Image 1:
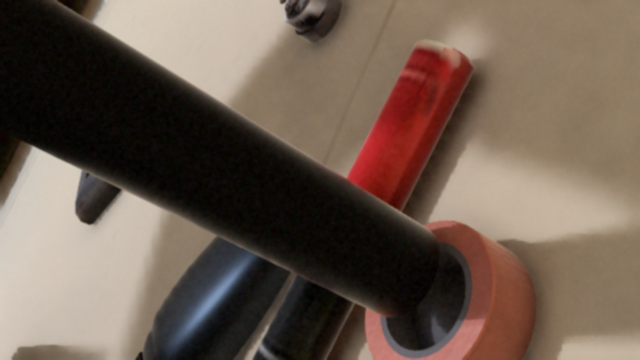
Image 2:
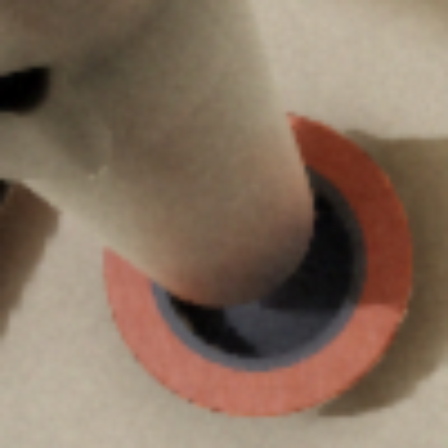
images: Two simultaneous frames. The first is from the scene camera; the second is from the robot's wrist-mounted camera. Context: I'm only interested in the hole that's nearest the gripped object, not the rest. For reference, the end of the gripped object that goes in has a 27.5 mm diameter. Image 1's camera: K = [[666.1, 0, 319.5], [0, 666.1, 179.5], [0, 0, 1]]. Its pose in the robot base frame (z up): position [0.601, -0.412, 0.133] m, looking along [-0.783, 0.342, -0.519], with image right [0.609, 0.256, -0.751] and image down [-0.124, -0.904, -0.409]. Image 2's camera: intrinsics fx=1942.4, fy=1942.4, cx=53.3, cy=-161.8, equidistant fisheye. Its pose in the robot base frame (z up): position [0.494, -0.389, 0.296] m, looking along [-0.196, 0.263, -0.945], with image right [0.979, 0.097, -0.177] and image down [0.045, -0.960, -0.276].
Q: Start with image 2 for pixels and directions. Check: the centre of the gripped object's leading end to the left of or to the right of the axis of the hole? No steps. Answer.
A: Left
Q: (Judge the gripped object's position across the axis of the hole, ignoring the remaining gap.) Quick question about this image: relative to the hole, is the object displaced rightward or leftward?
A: It's displaced leftward.
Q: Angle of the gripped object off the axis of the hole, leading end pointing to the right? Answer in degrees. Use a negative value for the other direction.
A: -0.3
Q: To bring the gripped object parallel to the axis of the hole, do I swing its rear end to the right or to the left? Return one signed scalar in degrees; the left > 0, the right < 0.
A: 0.3
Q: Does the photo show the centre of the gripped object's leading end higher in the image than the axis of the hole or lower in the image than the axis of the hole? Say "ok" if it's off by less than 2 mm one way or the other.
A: Higher
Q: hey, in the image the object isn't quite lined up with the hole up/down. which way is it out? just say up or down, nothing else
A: up
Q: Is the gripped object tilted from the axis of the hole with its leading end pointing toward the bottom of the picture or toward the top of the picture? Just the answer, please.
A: Down
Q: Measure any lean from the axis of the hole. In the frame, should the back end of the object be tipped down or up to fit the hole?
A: down
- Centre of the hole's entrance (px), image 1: (423, 298)
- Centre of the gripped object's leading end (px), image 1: (402, 270)
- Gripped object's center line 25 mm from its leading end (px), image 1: (338, 235)
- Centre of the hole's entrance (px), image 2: (257, 262)
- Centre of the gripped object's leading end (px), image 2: (221, 215)
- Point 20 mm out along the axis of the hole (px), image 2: (246, 253)
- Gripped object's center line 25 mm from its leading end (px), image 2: (205, 193)
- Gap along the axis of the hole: 4.7 mm
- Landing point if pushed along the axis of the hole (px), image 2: (224, 218)
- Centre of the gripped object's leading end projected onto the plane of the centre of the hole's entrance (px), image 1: (414, 276)
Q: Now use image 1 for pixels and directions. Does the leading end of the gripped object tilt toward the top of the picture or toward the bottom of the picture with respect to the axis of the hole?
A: Down
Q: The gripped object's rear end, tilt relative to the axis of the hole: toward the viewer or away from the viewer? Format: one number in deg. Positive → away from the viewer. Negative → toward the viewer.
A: 0.5
